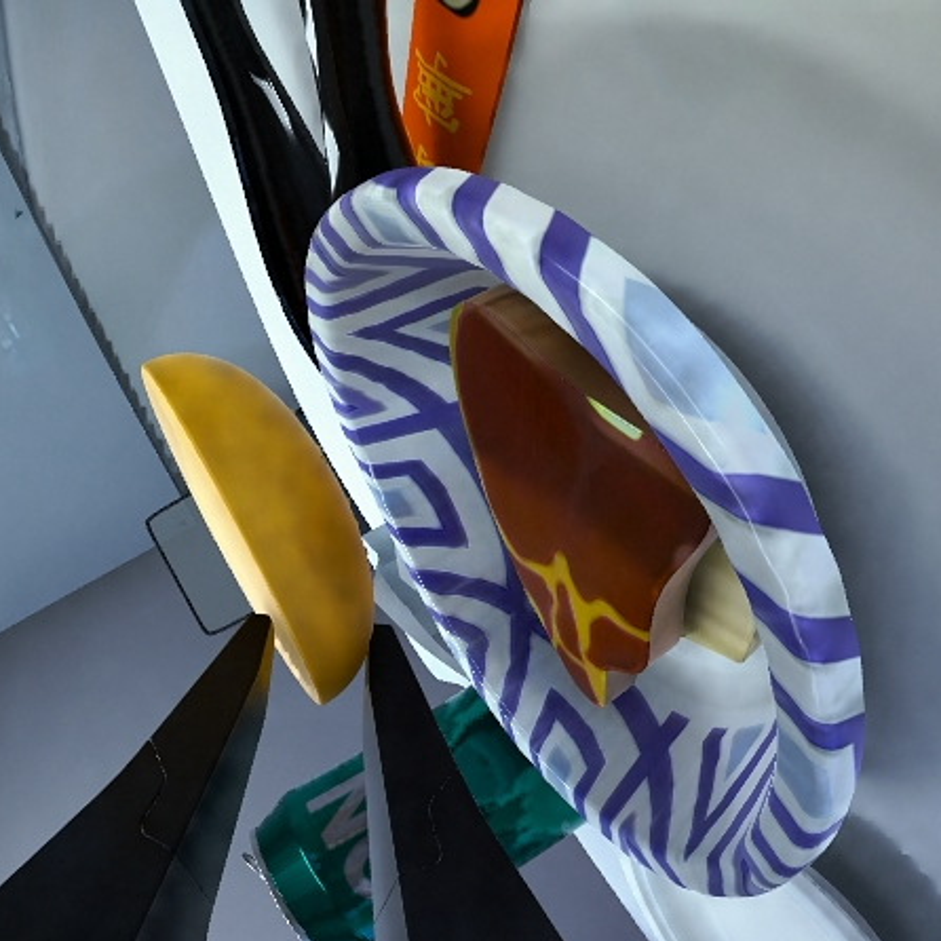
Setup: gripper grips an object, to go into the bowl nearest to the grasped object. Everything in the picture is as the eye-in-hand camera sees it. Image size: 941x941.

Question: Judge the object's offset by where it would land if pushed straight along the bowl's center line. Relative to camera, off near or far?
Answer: Far

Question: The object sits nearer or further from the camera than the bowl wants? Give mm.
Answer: Further, 7.9 mm.

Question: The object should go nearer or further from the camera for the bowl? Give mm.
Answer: Nearer, 7.9 mm.

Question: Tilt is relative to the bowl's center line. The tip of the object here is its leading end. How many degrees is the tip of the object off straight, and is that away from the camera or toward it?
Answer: 4°, away from the camera

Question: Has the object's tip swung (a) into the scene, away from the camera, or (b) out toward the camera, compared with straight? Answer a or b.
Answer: a

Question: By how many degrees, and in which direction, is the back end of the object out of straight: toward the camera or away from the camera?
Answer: 4°, toward the camera

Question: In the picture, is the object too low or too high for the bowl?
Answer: It's too high in the picture.

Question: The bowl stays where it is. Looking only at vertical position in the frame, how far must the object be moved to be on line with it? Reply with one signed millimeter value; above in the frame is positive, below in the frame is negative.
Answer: -32.8 mm

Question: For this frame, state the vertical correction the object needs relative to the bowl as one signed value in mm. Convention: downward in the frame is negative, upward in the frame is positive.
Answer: -32.8 mm
